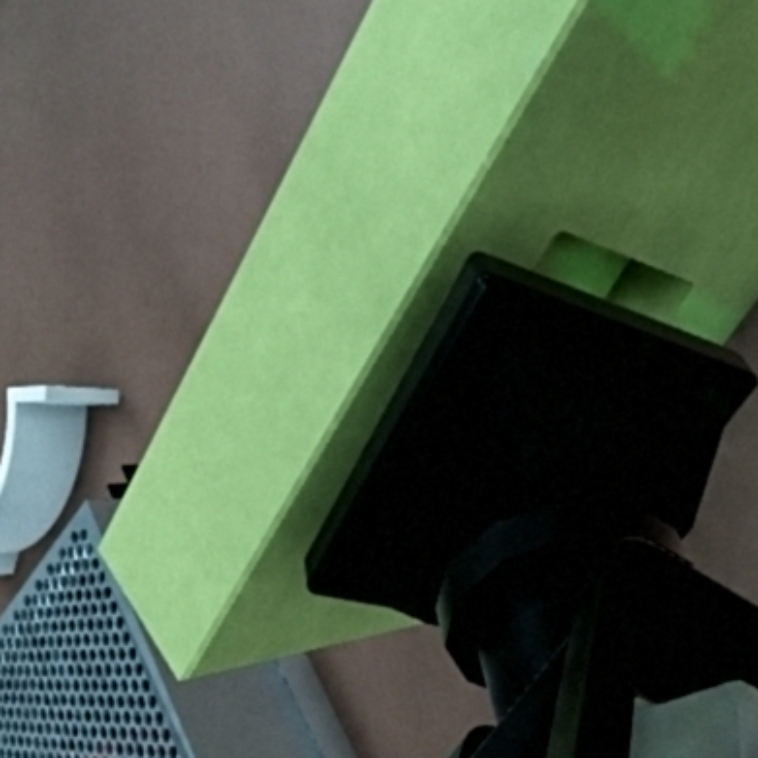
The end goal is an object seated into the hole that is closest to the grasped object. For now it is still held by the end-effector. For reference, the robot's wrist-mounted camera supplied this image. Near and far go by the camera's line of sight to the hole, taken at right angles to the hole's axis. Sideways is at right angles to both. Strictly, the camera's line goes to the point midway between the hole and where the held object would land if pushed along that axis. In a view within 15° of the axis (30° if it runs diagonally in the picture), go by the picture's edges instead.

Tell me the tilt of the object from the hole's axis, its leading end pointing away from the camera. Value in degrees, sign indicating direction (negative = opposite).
25

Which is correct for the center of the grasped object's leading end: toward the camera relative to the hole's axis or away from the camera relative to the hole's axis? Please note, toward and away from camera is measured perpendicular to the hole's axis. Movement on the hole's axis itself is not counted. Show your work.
Leading end at [515, 457], hole at [535, 408]
Gap along the axis ≈ 13.3 mm
Pushed straight in, it lands at [454, 395]
Its miss has a component of 66.9 px toward the camera
Scale that way ≈ 3.22 px/mm
Offset = 66.9 / 3.22 = 20.8 mm
Final answer: Toward

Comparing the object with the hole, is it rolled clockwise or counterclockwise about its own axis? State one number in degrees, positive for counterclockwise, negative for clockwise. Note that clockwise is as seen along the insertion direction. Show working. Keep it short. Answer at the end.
Across its leading end, its midline runs from [375, 418] to [634, 490]
Matched to the hole, that would run from [385, 401] to [623, 503]
So it's rolled about 8° counterclockwise
Final answer: 8

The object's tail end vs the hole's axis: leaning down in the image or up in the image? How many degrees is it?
17° down
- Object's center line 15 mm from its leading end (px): [541, 538]
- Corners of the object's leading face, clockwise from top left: [470, 241], [743, 349], [546, 605], [300, 557]
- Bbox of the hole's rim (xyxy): [354, 228, 696, 548]
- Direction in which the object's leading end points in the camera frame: [-0.21, -0.63, 0.75]
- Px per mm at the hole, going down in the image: 6.3
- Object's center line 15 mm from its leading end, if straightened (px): [591, 533]
